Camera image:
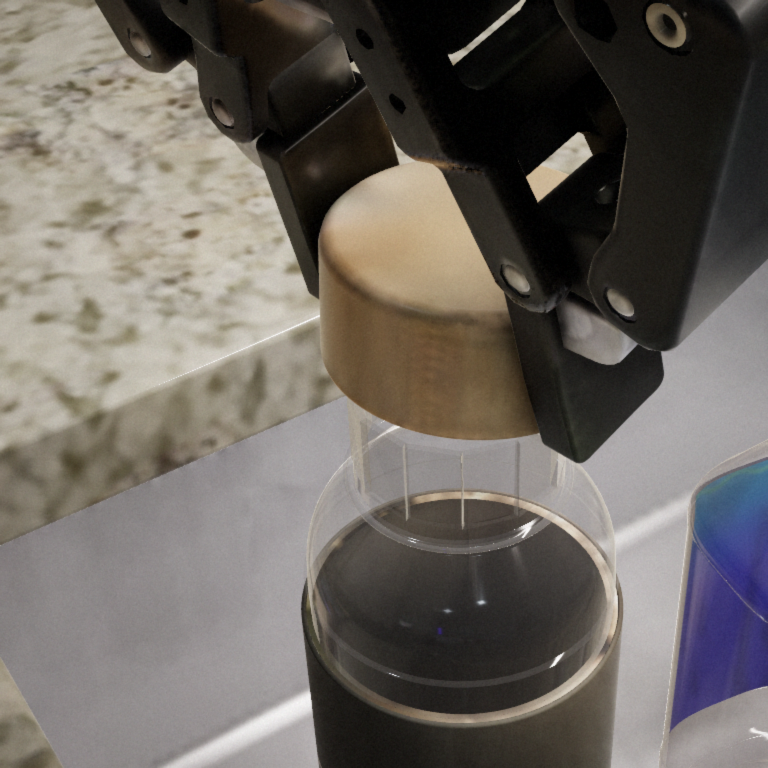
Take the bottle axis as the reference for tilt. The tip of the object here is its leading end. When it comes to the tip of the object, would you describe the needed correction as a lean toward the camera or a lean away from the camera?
Away
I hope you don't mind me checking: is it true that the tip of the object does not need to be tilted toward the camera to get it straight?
Yes
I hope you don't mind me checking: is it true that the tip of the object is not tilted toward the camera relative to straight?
No
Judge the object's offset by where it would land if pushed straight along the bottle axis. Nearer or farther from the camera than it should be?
nearer
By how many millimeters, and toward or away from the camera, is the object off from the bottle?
34 mm toward the camera.
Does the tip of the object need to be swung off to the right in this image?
Yes.
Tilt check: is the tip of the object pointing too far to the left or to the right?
left
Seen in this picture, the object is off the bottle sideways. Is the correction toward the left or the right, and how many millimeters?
Toward the left, 3 mm
